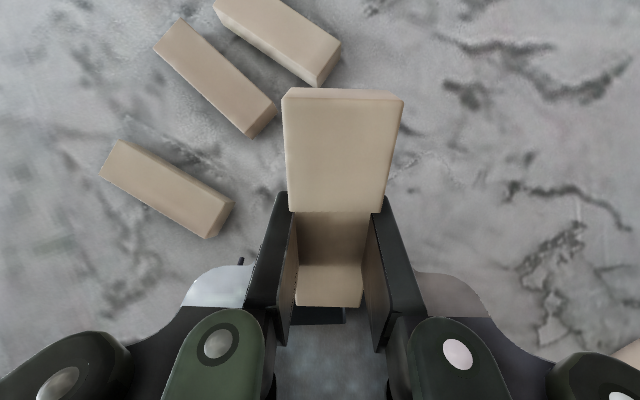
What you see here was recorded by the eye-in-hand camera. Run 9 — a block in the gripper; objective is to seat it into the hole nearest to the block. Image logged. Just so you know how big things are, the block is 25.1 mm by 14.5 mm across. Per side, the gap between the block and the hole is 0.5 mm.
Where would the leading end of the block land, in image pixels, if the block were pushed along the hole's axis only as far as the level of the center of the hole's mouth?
[327, 294]
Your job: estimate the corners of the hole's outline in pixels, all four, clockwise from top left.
[282, 290], [342, 288], [346, 323], [277, 326]
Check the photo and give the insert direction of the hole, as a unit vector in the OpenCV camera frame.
[0.05, 0.86, 0.51]
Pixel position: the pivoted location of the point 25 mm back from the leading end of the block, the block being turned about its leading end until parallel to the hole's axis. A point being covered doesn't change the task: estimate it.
[325, 245]
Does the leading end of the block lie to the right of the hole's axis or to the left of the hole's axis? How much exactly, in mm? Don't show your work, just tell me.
6.7 mm right
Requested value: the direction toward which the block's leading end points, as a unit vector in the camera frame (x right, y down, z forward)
[-0.02, 0.82, 0.57]
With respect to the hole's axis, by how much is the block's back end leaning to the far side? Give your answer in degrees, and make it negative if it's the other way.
-4
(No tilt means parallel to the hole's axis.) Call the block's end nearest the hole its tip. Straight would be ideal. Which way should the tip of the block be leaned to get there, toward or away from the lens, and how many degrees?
Toward the lens, 4°
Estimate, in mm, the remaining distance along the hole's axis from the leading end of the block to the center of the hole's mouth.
2.5 mm
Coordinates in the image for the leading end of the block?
[327, 290]
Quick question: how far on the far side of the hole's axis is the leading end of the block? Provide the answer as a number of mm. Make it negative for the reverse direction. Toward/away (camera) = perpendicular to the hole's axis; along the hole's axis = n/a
4.5
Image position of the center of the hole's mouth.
[312, 306]
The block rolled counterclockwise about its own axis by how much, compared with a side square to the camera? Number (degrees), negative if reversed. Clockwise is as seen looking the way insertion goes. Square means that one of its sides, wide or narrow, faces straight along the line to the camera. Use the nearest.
4
